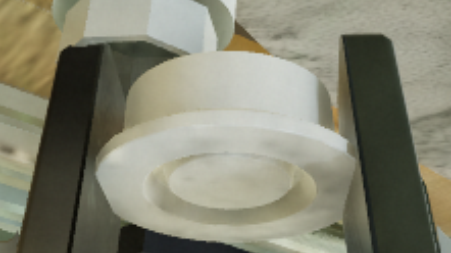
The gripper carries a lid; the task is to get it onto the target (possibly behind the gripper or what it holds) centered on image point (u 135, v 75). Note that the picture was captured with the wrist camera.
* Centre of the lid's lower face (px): (228, 106)
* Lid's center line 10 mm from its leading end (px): (228, 175)
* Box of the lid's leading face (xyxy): [127, 49, 331, 153]
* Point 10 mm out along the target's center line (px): (125, 141)
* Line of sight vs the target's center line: 62 degrees
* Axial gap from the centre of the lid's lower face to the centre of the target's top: 4 mm
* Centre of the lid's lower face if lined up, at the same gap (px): (131, 99)
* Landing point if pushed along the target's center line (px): (229, 81)
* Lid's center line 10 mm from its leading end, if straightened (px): (224, 177)

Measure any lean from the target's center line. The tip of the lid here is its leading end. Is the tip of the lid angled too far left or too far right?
Too far left

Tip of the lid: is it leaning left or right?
Left.

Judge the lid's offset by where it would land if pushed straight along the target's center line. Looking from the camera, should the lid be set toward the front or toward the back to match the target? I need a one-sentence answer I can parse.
It should be set toward the back.

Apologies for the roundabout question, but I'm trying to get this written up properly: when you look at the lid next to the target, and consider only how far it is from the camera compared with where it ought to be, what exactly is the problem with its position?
It's too close to the camera
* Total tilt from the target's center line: 5 degrees
